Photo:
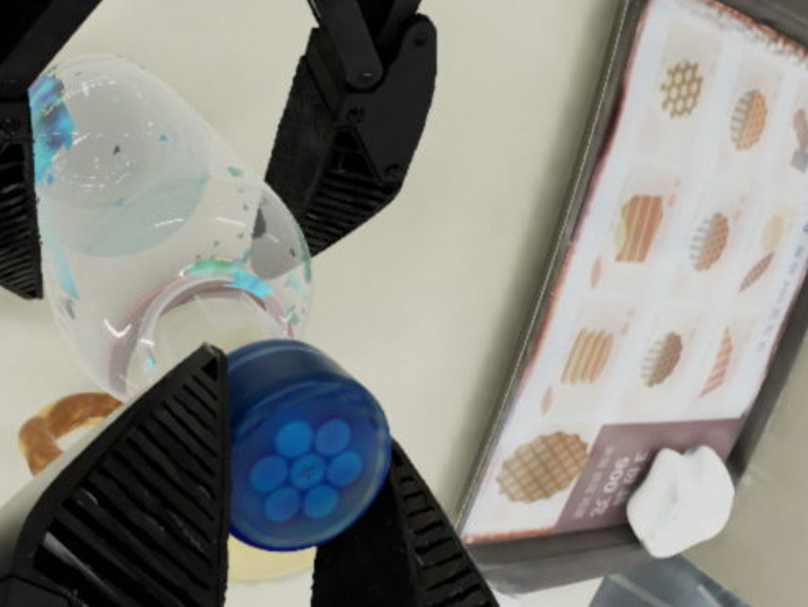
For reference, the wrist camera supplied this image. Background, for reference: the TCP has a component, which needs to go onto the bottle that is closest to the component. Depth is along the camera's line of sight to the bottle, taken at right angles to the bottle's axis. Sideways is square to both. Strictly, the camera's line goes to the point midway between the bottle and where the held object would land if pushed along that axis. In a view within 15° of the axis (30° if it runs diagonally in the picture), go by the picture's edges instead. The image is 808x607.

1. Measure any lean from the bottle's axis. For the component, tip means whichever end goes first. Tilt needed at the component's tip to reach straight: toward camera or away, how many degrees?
Toward, 5.0°
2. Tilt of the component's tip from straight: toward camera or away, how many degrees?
Away, 5.0°
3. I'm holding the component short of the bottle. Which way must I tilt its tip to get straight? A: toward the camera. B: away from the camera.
A
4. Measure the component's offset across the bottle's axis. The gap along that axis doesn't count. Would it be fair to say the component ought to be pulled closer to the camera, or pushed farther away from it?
pushed
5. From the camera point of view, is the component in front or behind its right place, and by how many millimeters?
In front, 5.4 mm
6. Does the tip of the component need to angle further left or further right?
Further right
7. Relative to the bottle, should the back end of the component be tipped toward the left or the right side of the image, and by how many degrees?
Toward the left side, 6.4 degrees
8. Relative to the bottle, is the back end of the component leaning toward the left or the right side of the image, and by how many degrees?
Toward the right side, 6.4 degrees
